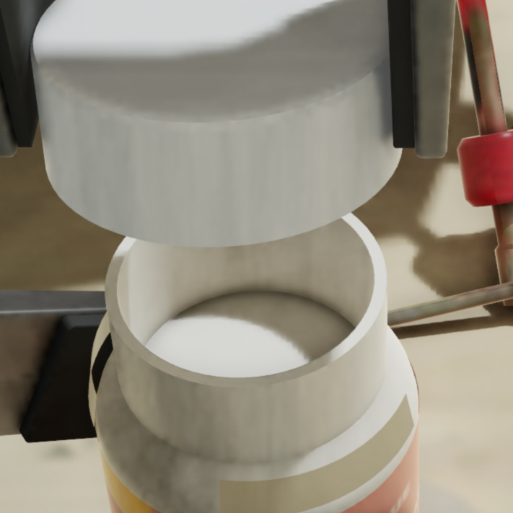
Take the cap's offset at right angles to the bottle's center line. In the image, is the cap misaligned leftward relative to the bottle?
Yes
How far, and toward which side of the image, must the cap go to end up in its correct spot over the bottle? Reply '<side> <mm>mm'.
right 1.1mm
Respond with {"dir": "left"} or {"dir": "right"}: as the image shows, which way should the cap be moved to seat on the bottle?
{"dir": "right"}
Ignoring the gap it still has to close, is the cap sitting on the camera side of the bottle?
Yes
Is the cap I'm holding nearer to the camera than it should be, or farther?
It's nearer than it should be.
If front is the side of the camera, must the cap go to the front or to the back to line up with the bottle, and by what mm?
To the back, 8.8 mm.
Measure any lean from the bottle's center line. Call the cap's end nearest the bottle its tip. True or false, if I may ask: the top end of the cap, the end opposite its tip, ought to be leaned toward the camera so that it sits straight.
True
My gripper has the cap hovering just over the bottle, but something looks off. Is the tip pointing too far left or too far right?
Too far left.
